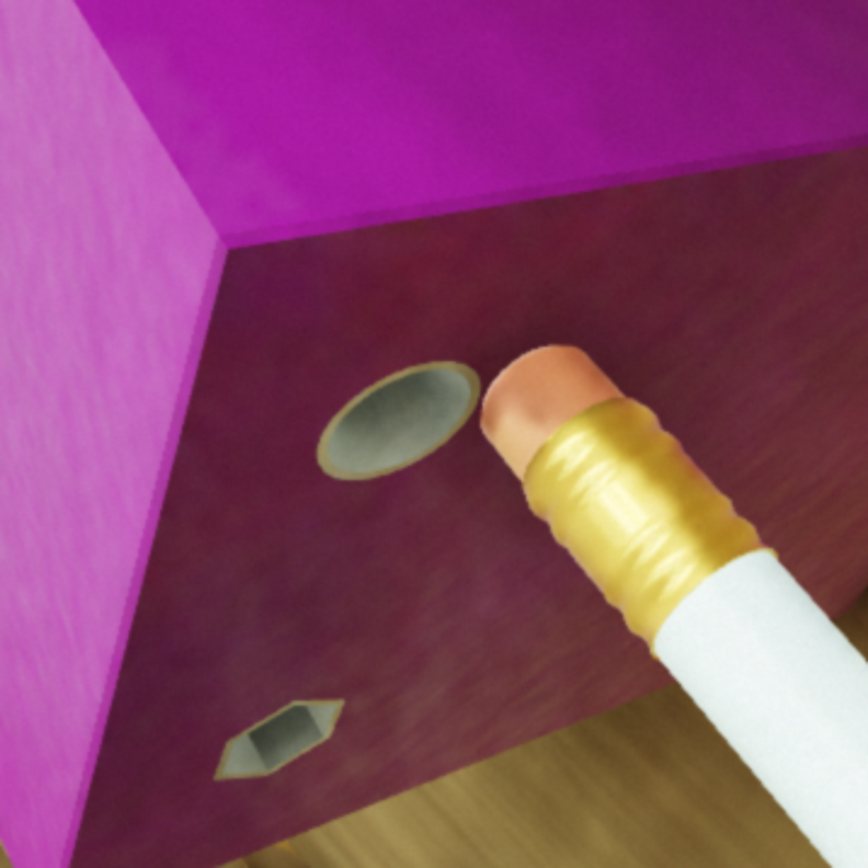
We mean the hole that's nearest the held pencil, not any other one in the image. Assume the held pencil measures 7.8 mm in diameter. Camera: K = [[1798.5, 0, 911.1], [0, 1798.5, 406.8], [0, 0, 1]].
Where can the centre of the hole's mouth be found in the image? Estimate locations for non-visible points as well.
(400, 421)
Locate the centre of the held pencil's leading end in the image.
(526, 383)
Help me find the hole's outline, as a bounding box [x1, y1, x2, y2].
[328, 369, 470, 472]
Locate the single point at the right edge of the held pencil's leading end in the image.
(577, 344)
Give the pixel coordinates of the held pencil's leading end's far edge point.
(540, 409)
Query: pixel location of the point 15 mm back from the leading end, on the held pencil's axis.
(702, 590)
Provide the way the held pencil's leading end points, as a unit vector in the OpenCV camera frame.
[-0.65, -0.68, 0.33]
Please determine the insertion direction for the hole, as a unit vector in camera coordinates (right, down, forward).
[-0.57, -0.74, 0.36]
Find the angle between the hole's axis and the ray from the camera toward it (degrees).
60
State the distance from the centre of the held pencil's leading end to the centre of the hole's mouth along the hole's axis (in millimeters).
6
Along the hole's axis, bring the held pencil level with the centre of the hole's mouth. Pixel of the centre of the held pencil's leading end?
(468, 297)
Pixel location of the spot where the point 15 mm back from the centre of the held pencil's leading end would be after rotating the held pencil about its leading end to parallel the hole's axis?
(678, 608)
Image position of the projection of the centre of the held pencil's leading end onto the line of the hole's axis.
(453, 505)
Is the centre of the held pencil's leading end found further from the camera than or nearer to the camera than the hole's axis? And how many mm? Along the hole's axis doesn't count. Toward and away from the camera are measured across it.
7 mm nearer
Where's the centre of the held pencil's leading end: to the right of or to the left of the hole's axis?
right
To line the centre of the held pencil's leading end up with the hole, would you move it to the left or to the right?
left
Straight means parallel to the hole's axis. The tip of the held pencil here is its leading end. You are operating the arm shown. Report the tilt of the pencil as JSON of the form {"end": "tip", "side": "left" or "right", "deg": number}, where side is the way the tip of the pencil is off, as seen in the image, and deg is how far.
{"end": "tip", "side": "left", "deg": 6}
